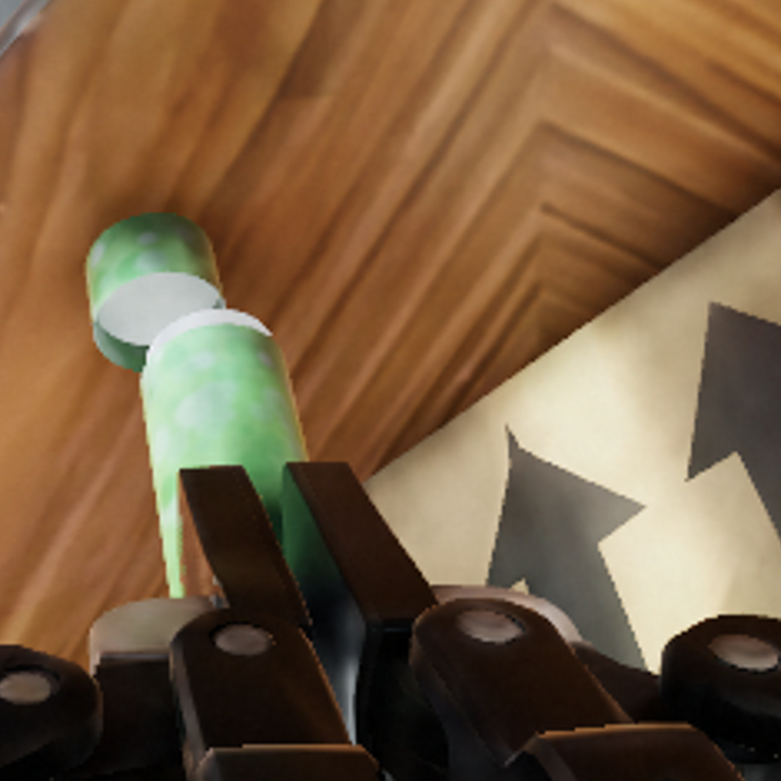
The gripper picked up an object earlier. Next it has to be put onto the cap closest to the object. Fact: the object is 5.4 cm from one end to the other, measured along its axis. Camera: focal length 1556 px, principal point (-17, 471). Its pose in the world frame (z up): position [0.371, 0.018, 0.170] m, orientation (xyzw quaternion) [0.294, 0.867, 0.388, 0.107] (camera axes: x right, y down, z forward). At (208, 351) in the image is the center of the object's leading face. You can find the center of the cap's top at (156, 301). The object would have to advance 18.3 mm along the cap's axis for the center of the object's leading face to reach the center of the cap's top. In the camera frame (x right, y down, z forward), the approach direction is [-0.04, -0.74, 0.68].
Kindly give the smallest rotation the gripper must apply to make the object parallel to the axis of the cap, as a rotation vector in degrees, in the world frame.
[1, 0, 0]

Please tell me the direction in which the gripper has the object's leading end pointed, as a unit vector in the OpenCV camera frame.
[-0.04, -0.74, 0.67]

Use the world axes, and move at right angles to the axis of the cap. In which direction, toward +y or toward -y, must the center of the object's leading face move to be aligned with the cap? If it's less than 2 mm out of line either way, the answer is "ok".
+y

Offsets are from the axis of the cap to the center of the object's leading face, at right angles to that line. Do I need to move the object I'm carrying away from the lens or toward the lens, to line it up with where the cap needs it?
I need to move it away from the lens.

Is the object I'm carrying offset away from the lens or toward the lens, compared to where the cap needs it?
It's offset toward the lens.

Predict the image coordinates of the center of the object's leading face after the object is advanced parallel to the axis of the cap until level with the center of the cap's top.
(189, 258)

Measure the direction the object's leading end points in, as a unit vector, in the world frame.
[-0.01, -0.01, -1.00]

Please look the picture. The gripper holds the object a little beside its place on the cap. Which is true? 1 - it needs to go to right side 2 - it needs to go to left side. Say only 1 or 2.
2

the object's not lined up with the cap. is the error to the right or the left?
to the right

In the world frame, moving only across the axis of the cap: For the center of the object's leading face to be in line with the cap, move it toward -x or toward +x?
+x

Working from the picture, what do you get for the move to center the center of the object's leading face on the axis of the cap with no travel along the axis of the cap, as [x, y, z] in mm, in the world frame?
[7.5, 3.7, 0.0]

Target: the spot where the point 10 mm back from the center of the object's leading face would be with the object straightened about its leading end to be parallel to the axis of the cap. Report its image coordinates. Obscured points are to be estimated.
(219, 407)

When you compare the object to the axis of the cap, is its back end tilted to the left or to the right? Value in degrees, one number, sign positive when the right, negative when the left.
-0.2
